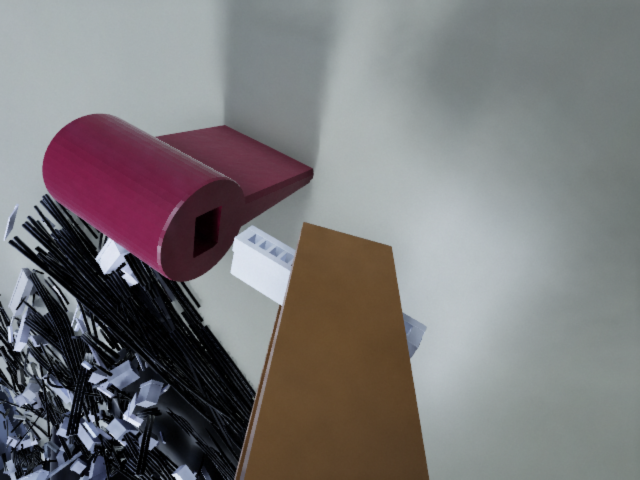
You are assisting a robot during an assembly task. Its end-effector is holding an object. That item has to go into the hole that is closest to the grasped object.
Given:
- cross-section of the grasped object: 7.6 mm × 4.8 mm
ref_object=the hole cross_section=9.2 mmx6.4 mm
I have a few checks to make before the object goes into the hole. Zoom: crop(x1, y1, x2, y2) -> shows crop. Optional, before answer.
crop(120, 140, 300, 320)
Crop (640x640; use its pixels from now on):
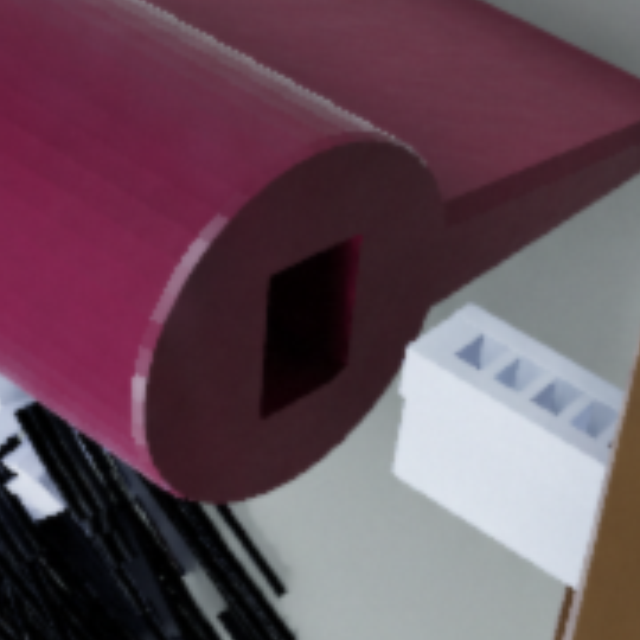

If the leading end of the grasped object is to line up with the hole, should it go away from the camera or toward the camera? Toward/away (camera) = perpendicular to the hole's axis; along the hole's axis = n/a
Away

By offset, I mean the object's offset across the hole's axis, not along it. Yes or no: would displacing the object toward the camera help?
No

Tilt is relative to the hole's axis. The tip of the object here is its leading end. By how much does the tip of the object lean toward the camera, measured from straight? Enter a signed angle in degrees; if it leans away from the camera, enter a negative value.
3.1°

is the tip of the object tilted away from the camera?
no

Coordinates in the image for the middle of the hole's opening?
[310, 327]

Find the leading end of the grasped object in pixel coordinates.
[426, 385]

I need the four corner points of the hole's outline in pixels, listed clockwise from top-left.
[268, 275], [362, 232], [346, 371], [259, 422]

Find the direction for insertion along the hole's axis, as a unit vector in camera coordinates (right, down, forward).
[-0.83, -0.47, 0.30]

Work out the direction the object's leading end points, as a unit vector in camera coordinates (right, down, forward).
[-0.84, -0.47, 0.25]

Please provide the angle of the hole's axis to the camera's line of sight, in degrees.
57.6°

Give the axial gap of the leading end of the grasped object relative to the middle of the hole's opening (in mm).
10 mm

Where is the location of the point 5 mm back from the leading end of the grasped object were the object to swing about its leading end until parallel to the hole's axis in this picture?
[512, 438]
